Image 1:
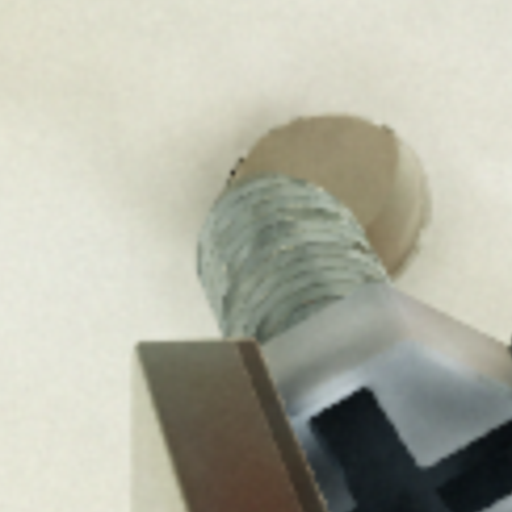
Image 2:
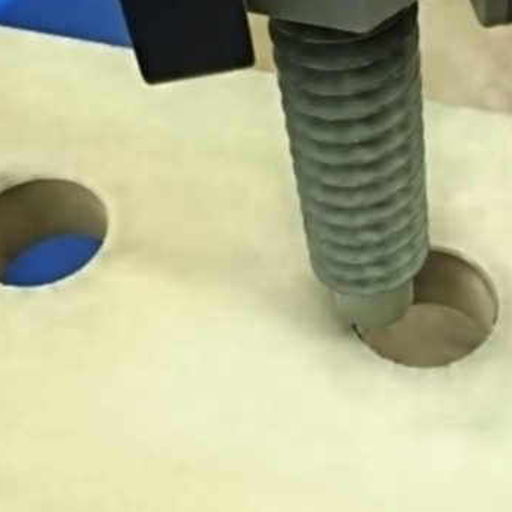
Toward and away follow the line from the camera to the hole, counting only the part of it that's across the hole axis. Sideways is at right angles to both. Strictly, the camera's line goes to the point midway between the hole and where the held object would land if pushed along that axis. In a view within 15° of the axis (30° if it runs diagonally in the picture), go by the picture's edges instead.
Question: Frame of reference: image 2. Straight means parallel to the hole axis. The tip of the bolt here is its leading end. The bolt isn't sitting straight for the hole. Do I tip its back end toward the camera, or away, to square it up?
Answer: Toward
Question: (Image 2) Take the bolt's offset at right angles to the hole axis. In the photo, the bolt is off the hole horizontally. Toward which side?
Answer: The left side
